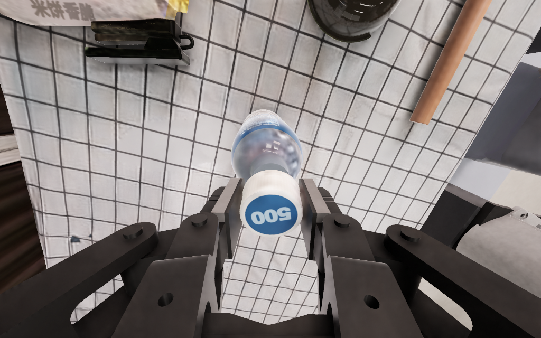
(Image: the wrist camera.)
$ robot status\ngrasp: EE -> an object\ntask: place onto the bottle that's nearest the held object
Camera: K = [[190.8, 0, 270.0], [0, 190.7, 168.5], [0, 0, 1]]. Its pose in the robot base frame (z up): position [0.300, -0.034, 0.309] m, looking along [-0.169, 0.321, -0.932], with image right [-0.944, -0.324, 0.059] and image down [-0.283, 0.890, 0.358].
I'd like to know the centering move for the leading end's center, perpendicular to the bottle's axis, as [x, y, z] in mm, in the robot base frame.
[-0.6, 0.1, 0.0]

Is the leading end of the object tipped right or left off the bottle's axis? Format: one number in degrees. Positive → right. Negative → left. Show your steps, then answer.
Leading end at (271, 194)
10 mm back along its center line: (271, 206)
If it were straight, that would be at (272, 204)
The difference has a component of 1.6 px left
At about 1.99 px/mm, that's 1.6 / 1.99 = 0.8 mm
Its back end leans asin(0.8 / 10) = 5° that way, so its leading end points right
So: 5

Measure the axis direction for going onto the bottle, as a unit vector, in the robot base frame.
[0.00, 0.00, -1.00]

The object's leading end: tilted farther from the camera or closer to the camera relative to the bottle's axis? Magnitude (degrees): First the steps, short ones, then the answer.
If it were straight, the object would be seen about 29° from end-on
It's seen about 36° from end-on
Its back end leans 36 - 29 = 7° farther from the camera, so its leading end points closer to the camera
So: closer, 7°

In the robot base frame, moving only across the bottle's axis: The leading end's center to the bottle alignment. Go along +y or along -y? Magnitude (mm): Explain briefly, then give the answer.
Move right ≈ 0.5 mm, along [-0.90, -0.44, 0.00]
Move farther from the camera ≈ 0.4 mm, along [-0.44, 0.90, 0.00]
y: 0.5 × -0.44 + 0.4 × 0.9 = 0.1 mm
So: +y, 0.1 mm

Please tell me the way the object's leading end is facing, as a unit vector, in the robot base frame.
[-0.02, -0.14, -0.99]
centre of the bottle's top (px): (270, 181)
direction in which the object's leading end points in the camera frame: [0.01, -0.47, 0.88]
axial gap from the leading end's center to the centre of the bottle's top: 17.1 mm
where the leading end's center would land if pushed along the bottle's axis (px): (269, 181)
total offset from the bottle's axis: 0.6 mm
